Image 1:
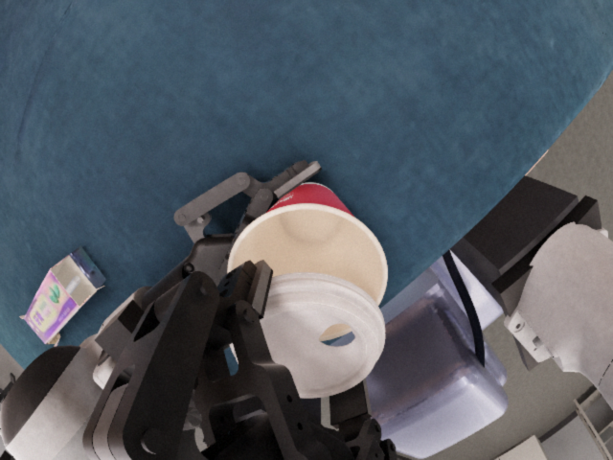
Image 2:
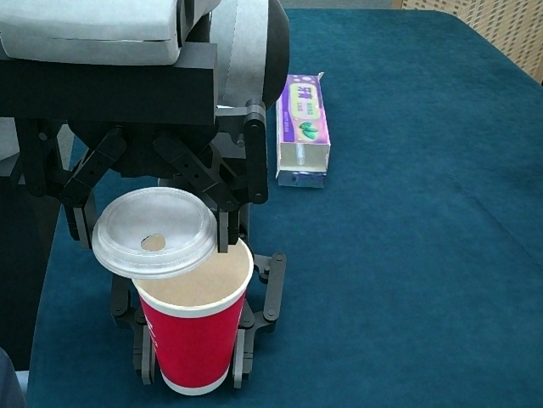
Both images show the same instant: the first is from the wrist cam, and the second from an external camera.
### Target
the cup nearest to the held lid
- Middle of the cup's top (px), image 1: [307, 283]
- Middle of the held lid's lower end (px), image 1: [306, 338]
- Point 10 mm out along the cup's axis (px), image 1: [306, 295]
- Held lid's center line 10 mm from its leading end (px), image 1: [305, 352]
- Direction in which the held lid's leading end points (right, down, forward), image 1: [0.03, -0.38, 0.92]
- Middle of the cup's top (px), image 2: [192, 262]
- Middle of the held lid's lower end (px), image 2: [156, 235]
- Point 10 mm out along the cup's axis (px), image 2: [192, 250]
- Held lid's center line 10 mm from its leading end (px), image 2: [155, 224]
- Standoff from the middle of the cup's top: 5 mm
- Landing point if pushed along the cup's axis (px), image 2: [157, 241]
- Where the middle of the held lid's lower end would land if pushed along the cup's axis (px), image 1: [306, 332]
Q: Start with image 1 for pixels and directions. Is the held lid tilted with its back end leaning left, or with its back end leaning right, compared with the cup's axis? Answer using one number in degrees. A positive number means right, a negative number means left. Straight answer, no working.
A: 0
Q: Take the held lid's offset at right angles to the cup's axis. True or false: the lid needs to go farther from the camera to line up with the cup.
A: False
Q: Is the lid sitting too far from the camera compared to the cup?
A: Yes
